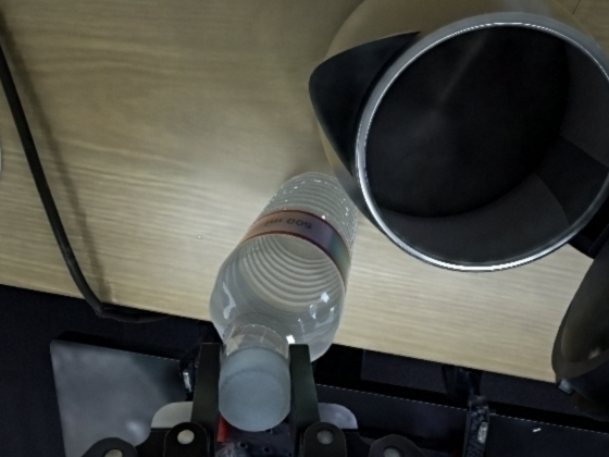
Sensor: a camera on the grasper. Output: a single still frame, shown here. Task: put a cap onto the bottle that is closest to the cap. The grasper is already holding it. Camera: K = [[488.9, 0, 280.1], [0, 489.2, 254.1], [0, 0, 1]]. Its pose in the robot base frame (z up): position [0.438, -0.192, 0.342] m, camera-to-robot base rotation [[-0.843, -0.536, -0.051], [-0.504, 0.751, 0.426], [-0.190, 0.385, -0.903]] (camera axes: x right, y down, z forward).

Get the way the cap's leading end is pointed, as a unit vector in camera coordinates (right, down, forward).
[-0.05, -0.24, 0.97]
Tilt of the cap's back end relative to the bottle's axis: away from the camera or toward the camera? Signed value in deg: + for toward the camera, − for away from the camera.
13.5
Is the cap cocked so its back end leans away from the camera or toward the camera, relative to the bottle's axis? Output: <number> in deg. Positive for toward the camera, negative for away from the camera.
13.5
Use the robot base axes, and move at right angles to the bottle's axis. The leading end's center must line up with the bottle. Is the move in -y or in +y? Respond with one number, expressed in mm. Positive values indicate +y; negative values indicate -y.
1.6
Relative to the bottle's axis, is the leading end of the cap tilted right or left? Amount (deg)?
10.0° left
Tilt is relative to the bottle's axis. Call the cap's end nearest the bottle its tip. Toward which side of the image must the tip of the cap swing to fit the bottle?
Right
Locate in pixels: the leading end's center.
[255, 381]
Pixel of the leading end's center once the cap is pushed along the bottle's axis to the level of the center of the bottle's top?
[261, 364]
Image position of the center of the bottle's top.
[252, 362]
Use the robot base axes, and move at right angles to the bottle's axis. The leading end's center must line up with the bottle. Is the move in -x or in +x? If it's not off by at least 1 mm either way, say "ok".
+x
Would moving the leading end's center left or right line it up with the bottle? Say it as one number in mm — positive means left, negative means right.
3.5
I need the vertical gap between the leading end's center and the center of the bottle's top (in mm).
10.3
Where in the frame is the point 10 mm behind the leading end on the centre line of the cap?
[255, 395]
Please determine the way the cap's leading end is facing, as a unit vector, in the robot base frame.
[0.12, 0.26, -0.96]
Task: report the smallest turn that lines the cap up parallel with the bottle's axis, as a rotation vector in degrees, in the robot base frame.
[-15, 7, 0]
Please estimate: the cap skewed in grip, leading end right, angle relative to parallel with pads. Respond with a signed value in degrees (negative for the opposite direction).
0.4
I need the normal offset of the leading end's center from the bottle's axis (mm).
3.6
